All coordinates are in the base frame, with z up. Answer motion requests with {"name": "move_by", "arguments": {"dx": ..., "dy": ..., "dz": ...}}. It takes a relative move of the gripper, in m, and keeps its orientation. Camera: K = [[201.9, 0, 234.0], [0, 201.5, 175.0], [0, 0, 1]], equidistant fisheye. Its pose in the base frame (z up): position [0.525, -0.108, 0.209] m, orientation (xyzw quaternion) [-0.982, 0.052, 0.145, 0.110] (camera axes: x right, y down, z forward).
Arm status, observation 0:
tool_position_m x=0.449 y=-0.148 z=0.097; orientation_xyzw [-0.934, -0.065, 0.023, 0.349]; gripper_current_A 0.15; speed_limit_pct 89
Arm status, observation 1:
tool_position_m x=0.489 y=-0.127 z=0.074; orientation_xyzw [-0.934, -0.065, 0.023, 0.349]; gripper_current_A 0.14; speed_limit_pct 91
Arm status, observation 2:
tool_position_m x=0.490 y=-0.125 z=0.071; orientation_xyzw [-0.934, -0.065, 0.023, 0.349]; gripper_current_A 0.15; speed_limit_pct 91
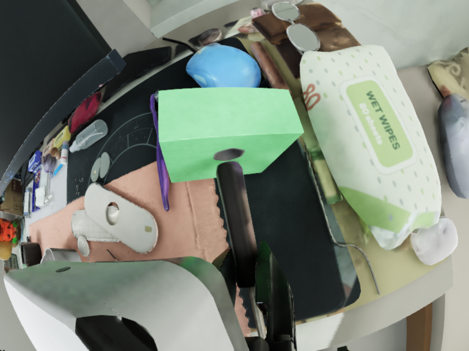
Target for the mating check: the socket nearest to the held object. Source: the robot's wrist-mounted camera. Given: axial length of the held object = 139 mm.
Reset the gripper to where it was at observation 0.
{"name": "move_by", "arguments": {"dx": -0.041, "dy": -0.023, "dz": 0.026}}
